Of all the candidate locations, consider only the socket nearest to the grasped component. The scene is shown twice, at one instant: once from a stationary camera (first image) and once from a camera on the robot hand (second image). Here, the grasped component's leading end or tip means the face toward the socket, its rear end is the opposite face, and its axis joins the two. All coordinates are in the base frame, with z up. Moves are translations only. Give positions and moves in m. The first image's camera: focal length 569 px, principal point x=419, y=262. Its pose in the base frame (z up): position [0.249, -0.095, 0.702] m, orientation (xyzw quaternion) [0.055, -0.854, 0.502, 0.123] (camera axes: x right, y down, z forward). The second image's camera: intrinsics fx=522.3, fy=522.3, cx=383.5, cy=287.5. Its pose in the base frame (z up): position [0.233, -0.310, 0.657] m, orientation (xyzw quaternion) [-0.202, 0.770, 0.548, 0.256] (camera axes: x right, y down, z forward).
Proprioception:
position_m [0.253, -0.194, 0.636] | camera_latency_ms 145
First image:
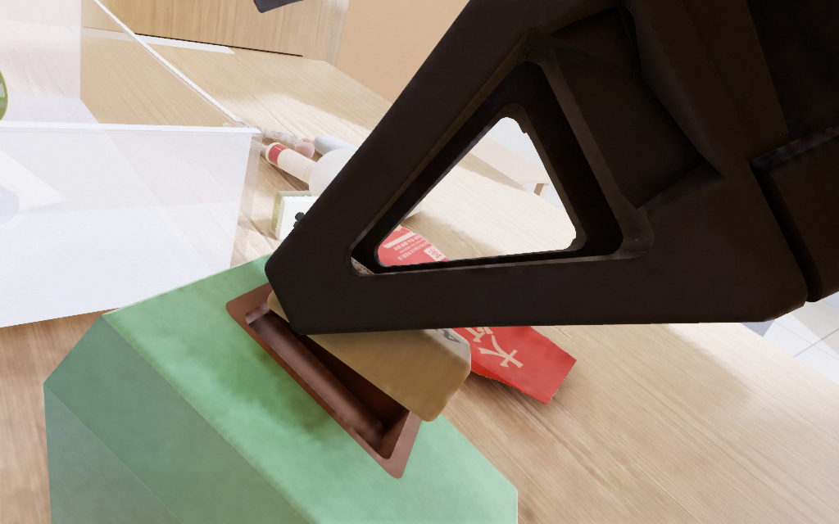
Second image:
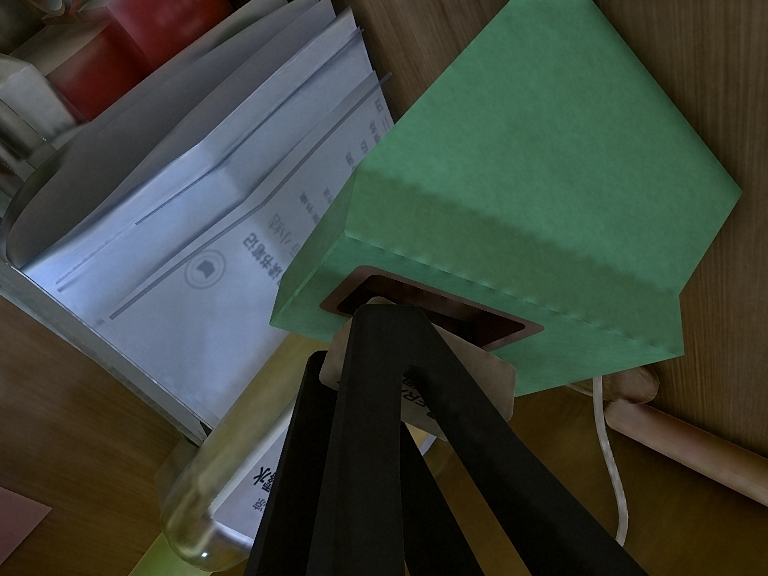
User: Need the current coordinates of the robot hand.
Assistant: [0.253, -0.194, 0.636]

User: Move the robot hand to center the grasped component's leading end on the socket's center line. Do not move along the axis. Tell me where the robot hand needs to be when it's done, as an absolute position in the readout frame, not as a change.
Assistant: [0.253, -0.197, 0.636]
